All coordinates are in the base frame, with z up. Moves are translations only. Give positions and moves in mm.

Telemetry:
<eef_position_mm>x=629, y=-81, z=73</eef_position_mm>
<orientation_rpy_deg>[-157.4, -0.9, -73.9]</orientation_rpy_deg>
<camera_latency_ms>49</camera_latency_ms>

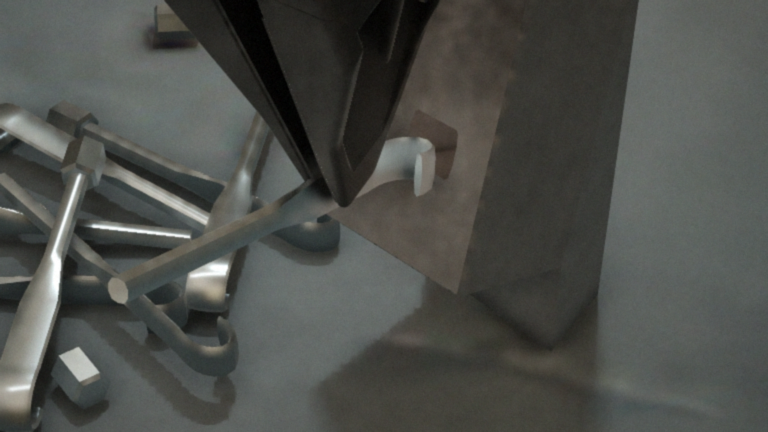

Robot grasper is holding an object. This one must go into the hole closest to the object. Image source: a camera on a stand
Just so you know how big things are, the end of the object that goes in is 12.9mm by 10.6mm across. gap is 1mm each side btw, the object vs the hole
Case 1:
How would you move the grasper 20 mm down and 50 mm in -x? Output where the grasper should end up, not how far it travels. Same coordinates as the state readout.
x=579, y=-81, z=53
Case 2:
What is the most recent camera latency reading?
49 ms
